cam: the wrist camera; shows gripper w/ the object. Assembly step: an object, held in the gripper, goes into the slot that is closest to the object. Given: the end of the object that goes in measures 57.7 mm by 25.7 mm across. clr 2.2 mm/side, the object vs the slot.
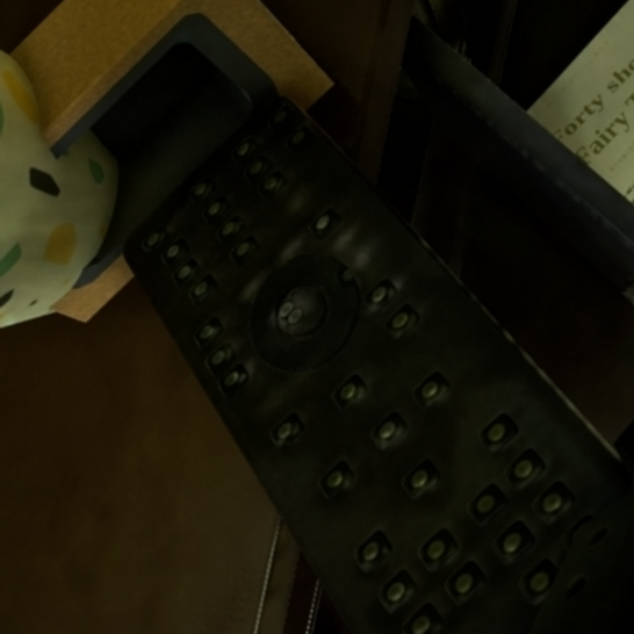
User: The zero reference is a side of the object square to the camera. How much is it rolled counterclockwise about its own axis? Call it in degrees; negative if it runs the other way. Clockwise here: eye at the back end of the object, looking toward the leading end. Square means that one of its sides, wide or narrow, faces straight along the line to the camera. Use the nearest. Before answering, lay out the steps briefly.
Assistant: Across its leading end, its midline runs from (150, 256) to (298, 115)
Square to the camera, that would run from (137, 246) to (307, 127)
So it's rolled about 12° counterclockwise
Answer: 12
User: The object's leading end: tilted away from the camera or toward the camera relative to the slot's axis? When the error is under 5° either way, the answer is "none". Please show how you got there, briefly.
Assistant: If it were straight, the object would be seen about 46° from end-on
It's seen about 46° from end-on
Its back end leans 46 - 46 = 0°
Answer: none
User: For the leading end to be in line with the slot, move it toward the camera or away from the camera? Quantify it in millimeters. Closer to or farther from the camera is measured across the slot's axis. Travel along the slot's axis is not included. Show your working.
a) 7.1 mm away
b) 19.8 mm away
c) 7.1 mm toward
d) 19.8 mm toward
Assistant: Leading end at (224, 186), slot at (131, 164)
Gap along the axis ≈ 2.4 mm
Pushed straight in, it lands at (220, 180)
Its miss has a component of 59.7 px away from the camera
Scale that way ≈ 3.01 px/mm
Offset = 59.7 / 3.01 = 19.8 mm
Answer: d
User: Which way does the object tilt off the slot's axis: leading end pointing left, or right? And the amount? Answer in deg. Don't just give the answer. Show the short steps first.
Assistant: Leading end at (224, 186)
50 mm back along its center line: (320, 314)
If it were straight, that would be at (316, 316)
The difference has a component of 4.5 px right
At about 4.39 px/mm, that's 4.5 / 4.39 = 1.0 mm
Its back end leans asin(1.0 / 50) = 1° that way, so its leading end points left
Answer: Left, 1°
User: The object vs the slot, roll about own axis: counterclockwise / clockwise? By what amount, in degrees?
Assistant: Clockwise, 1°
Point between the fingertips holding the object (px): (529, 581)
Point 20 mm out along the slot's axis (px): (164, 216)
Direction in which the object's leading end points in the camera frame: [-0.58, -0.65, 0.50]
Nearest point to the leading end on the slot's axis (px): (135, 170)
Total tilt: 1°
